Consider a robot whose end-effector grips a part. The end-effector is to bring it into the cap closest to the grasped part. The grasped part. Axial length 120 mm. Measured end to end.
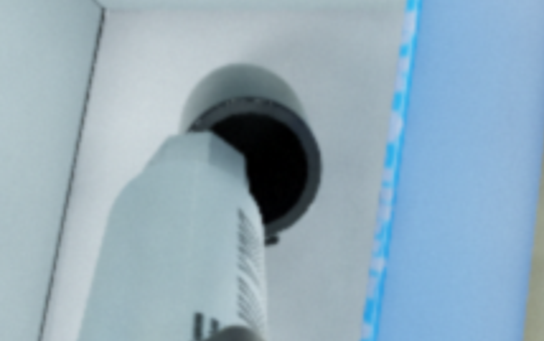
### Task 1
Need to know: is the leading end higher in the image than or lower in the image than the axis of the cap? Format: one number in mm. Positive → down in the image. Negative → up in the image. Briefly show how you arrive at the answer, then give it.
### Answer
Leading end at (196, 182), cap at (249, 170)
Gap along the axis ≈ 2.8 mm
Pushed straight in, it lands at (196, 177)
Its miss has a component of 7.2 px down in the image
Scale that way ≈ 6.45 px/mm
Offset = 7.2 / 6.45 = 1.1 mm
Answer: 1.1

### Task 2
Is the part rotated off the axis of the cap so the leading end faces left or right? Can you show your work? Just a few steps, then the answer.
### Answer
Leading end at (196, 182)
50 mm back along its center line: (183, 302)
If it were straight, that would be at (197, 287)
The difference has a component of 13.6 px left
At about 8.39 px/mm, that's 13.6 / 8.39 = 1.6 mm
Its rear end leans asin(1.6 / 50) = 2° that way, so its leading end points right
Answer: right

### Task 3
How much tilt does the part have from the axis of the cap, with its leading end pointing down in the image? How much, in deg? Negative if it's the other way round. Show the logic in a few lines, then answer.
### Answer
Leading end at (196, 182)
50 mm back along its center line: (183, 302)
If it were straight, that would be at (197, 287)
The difference has a component of 15.6 px down in the image
At about 8.01 px/mm, that's 15.6 / 8.01 = 1.9 mm
Its rear end leans asin(1.9 / 50) = 2° that way, so its leading end points up in the image
Answer: -2
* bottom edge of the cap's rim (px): (249, 227)
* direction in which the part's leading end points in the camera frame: [0.00, -0.26, 0.97]
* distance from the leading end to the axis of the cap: 8.1 mm
